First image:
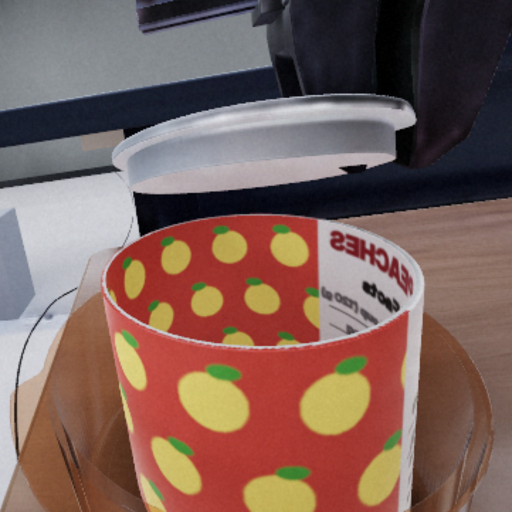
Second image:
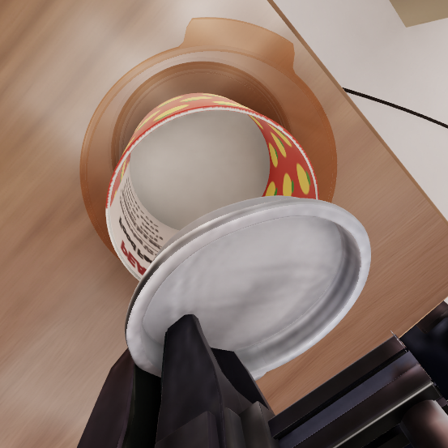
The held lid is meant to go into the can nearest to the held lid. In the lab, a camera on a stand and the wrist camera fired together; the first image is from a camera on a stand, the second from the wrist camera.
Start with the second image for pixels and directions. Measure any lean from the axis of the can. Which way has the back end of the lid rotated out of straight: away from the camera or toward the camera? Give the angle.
Away from the camera, 18°
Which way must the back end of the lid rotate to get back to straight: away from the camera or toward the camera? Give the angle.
Toward the camera, 18°
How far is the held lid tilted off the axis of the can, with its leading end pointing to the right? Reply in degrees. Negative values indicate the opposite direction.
-6
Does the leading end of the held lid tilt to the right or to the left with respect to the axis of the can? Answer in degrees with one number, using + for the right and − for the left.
-6
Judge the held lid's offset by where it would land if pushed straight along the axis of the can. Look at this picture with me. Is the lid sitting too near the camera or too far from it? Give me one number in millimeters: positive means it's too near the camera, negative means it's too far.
-15.9 mm
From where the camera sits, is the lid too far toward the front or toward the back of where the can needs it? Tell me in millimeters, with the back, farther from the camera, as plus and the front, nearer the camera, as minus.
+15.9 mm
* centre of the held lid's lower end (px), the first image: (247, 180)
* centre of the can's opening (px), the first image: (240, 257)
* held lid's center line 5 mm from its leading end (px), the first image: (245, 160)
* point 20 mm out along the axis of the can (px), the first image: (233, 167)
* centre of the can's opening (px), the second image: (218, 217)
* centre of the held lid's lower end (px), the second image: (247, 284)
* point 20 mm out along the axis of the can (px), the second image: (229, 248)
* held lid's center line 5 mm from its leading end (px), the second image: (254, 297)
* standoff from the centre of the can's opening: 13.6 mm
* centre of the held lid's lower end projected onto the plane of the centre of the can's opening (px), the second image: (238, 260)
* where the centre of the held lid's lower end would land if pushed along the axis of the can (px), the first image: (250, 231)
